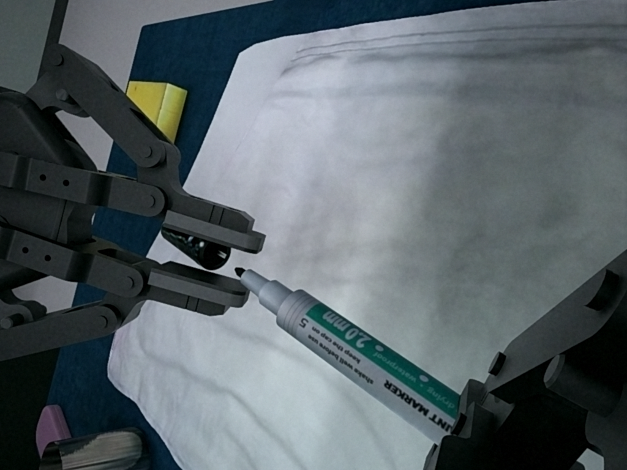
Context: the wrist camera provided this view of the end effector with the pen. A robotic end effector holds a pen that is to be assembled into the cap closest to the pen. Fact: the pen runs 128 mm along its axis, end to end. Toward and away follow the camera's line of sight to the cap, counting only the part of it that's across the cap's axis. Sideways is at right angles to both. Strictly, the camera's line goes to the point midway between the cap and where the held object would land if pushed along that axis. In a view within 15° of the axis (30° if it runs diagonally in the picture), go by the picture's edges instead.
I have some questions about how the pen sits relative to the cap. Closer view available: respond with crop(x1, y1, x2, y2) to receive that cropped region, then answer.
crop(160, 210, 270, 320)
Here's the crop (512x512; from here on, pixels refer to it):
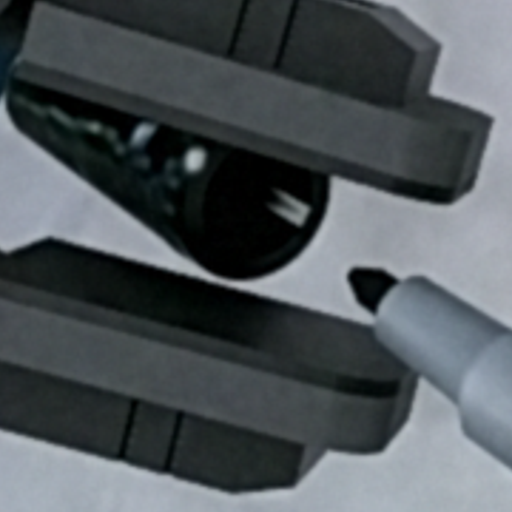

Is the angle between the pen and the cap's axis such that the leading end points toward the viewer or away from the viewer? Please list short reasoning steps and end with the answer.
Leading end at (352,273)
10 mm back along its center line: (430,328)
If it were straight, that would be at (416,309)
The difference has a component of 24.7 px away from the viewer
At about 8.95 px/mm, that's 24.7 / 8.95 = 2.8 mm
Its tail end leans asin(2.8 / 10) = 16° that way, so its leading end points toward the viewer
So: Toward

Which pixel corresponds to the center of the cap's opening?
(258,199)

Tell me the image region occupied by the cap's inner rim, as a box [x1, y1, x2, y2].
[203, 140, 311, 258]

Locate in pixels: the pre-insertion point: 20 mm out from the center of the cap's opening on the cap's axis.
(374,263)

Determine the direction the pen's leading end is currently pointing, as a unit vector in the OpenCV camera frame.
[-0.75, -0.44, 0.50]

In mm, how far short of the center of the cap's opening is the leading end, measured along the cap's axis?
18.1 mm

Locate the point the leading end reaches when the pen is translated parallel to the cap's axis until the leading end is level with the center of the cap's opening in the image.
(248,215)

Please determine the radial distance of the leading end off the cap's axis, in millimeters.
1.7
